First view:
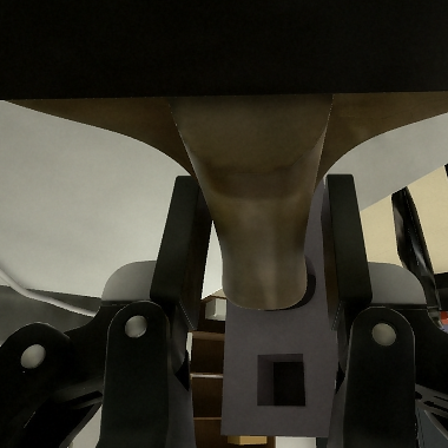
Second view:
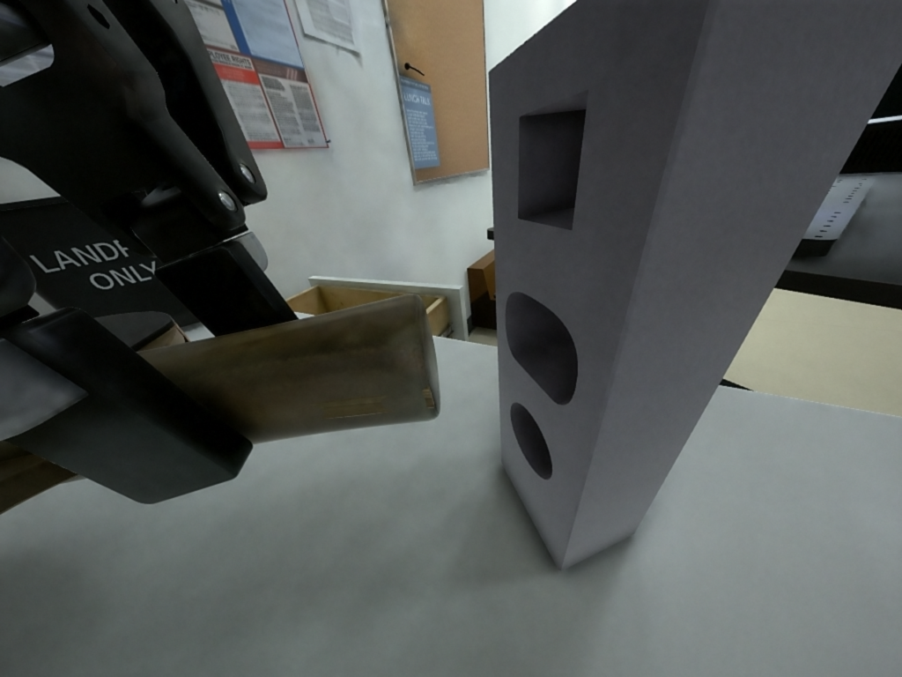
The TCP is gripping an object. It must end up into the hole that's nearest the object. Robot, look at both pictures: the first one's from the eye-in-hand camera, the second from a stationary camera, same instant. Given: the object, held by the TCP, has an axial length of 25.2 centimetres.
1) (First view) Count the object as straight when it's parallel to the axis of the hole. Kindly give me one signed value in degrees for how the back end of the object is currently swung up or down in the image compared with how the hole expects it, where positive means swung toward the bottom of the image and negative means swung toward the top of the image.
-3°

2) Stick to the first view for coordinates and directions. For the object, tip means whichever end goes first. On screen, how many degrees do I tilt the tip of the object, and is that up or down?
3°, up

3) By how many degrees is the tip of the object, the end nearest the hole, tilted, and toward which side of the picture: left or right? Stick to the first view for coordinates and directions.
12° to the left

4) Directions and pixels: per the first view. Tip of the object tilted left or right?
Left

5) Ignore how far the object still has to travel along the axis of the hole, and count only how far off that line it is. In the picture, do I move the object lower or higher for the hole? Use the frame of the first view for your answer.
Move it higher in the picture.

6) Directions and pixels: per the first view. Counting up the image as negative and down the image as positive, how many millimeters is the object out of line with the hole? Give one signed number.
+8.1 mm

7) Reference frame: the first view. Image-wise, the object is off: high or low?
Low
